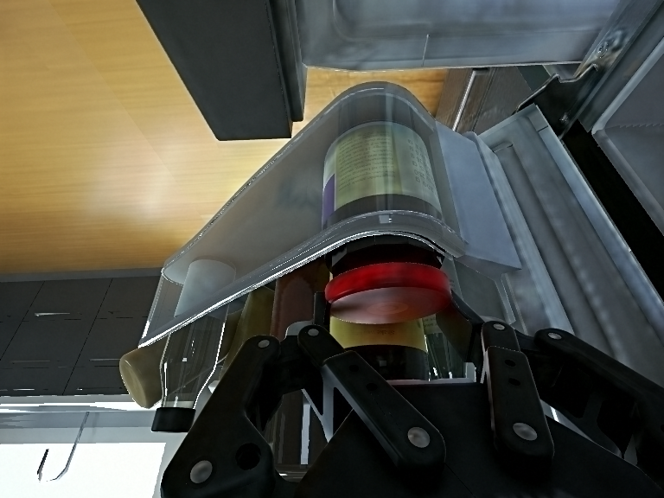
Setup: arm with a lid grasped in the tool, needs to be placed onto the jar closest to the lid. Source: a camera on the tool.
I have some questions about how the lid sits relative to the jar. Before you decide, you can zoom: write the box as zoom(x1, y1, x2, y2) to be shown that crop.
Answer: zoom(260, 140, 470, 350)
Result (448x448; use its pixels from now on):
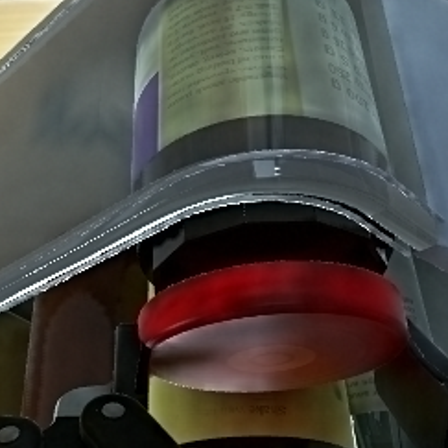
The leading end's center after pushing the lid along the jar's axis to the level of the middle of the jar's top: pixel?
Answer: (263, 293)
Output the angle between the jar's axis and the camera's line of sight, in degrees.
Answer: 63°
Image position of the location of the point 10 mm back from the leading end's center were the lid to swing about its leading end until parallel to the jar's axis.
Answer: (270, 354)
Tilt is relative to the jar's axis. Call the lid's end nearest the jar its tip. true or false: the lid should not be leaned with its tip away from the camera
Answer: false
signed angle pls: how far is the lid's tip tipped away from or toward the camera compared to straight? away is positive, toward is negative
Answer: -3°
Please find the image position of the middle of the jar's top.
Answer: (266, 284)
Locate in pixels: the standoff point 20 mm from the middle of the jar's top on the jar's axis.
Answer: (274, 361)
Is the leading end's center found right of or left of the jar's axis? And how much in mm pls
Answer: left, 0.8 mm
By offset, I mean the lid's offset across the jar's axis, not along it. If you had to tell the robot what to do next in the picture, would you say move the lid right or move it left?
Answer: I'd say move it right.
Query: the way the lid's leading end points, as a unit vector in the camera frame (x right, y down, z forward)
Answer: [-0.02, -0.88, 0.48]
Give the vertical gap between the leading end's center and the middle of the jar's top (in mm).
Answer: 6.5 mm
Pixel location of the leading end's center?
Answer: (266, 316)
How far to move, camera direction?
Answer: 4.7 mm toward the camera.
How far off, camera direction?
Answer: 4.7 mm too far from the camera.
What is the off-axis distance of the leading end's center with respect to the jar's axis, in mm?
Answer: 4.8 mm
